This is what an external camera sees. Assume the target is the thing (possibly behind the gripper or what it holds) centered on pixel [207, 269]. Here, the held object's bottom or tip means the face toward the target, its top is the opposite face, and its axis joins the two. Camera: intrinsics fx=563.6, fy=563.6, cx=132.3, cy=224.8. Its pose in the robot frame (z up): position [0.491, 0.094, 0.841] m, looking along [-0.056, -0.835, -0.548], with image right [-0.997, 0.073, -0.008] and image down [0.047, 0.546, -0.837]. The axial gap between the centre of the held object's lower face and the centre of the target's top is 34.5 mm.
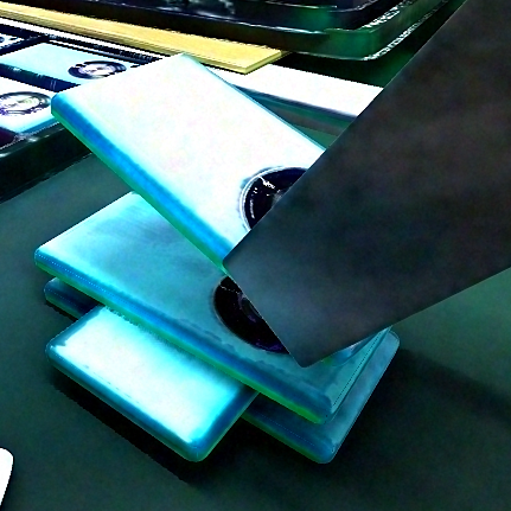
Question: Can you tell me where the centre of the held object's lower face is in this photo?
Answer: (237, 181)
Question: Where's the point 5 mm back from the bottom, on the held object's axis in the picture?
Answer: (242, 167)
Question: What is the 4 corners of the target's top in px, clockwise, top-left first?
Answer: (33, 247), (134, 186), (403, 293), (328, 407)
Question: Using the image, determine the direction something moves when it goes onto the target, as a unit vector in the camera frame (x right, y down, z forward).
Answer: [0.01, 0.84, 0.55]
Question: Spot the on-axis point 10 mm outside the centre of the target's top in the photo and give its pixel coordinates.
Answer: (209, 243)
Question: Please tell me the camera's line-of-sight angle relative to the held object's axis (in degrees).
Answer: 52°
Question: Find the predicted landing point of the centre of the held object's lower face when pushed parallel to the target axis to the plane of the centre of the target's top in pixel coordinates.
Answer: (226, 279)
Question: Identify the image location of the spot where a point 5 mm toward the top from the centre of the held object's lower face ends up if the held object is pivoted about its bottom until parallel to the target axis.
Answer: (239, 165)
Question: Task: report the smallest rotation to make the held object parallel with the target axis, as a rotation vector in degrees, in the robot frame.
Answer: [13, 7, 0]
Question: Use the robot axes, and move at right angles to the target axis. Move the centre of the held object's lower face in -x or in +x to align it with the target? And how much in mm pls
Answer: +x, 5 mm
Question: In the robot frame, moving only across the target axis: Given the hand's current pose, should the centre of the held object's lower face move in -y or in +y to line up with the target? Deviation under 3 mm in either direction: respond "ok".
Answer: -y
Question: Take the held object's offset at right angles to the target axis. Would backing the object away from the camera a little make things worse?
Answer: No
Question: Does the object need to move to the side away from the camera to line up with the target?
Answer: Yes
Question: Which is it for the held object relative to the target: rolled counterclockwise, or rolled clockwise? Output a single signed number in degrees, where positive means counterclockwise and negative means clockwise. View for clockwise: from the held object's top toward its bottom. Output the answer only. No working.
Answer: -10
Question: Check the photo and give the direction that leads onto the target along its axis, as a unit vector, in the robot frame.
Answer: [0.00, 0.00, -1.00]
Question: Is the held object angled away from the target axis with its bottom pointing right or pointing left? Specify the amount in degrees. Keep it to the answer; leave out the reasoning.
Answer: Left, 10°
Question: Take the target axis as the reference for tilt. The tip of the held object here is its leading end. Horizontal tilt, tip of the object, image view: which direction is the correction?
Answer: Right
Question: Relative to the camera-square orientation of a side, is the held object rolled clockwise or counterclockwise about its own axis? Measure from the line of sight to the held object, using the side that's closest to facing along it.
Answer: Clockwise
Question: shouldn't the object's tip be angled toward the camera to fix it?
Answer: yes
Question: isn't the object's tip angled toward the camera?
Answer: no
